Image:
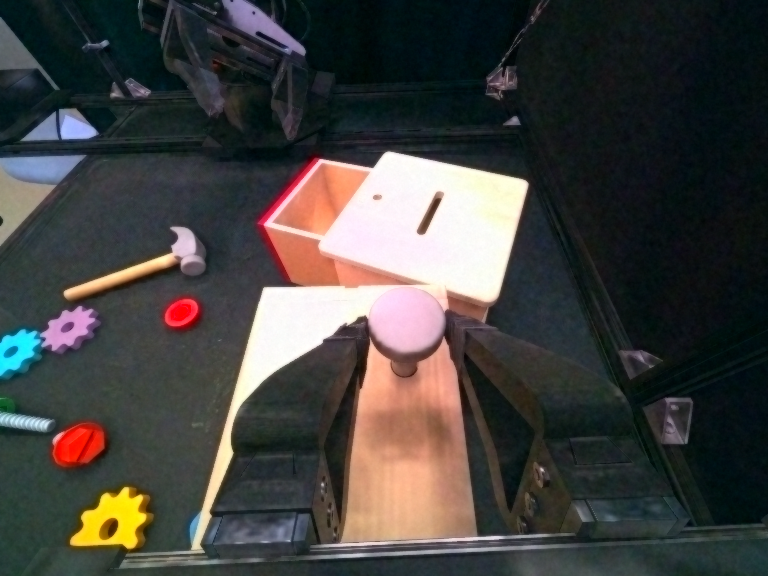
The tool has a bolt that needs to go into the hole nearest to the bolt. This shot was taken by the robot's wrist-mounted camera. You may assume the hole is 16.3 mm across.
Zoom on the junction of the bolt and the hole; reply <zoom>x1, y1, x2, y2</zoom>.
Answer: <zoom>360, 290, 460, 390</zoom>
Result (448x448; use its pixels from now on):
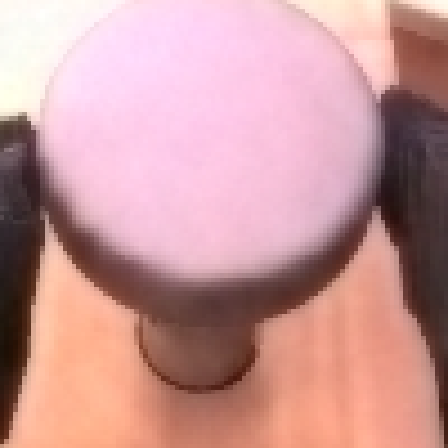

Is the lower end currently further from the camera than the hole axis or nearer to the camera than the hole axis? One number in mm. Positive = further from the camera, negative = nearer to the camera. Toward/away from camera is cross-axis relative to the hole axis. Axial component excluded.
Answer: -2

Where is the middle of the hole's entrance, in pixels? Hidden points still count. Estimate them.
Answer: [199, 330]

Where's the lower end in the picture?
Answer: [197, 335]

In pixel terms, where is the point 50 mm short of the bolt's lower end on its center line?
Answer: [209, 149]

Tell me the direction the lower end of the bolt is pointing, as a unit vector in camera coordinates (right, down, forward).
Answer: [0.03, 0.56, 0.82]

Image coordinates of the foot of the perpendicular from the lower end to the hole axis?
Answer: [199, 323]

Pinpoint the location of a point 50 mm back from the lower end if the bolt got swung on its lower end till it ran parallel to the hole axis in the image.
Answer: [202, 144]

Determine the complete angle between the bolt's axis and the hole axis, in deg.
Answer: 1.0 degrees
